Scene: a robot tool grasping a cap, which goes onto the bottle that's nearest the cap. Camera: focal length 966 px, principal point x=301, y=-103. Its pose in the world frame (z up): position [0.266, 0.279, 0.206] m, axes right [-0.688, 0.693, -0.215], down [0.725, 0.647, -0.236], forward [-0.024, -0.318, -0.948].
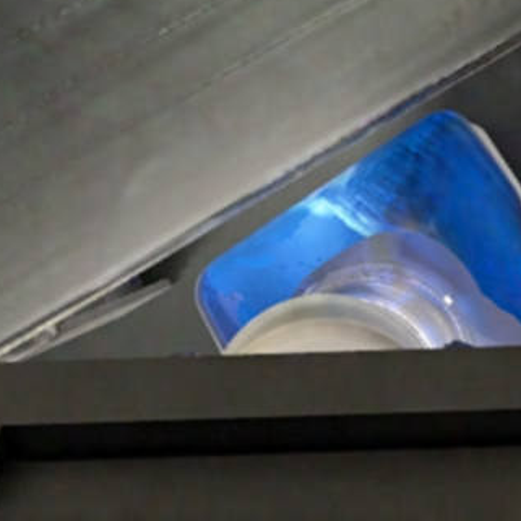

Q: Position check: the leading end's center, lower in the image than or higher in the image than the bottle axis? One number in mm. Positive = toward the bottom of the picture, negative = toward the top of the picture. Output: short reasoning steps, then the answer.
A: Leading end at x=325, y=427, bottle at x=350, y=398
Gap along the axis ≈ 6.6 mm
Pushed straight on, it lands at x=333, y=416
Its miss has a component of 19.5 px toward the bottom of the picture
Scale that way ≈ 6.52 px/mm
Offset = 19.5 / 6.52 = 3.0 mm
Final answer: +3.0
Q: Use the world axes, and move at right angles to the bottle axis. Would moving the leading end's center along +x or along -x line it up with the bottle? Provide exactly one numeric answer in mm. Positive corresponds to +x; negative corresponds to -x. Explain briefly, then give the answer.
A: Move right ≈ 3.0 mm, along [-0.70, 0.71, 0.00]
Move toward the bottom of the picture ≈ -3.0 mm, along [0.71, 0.70, 0.00]
x: 3.0 × -0.7 + -3.0 × 0.71 = -4.2 mm
Final answer: -4.2
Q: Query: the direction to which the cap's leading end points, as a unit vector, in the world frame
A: [0.17, -0.12, -0.98]
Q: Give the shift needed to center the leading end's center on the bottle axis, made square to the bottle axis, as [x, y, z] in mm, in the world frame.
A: [-4.3, 0.0, 0.0]
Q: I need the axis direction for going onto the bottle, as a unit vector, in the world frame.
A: [0.00, 0.00, -1.00]
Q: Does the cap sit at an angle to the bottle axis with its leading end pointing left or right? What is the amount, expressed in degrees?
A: Left, 12 deg
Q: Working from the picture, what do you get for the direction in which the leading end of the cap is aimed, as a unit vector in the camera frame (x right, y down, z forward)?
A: [0.01, 0.27, 0.96]
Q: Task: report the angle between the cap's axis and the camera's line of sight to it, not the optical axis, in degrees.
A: 13 deg
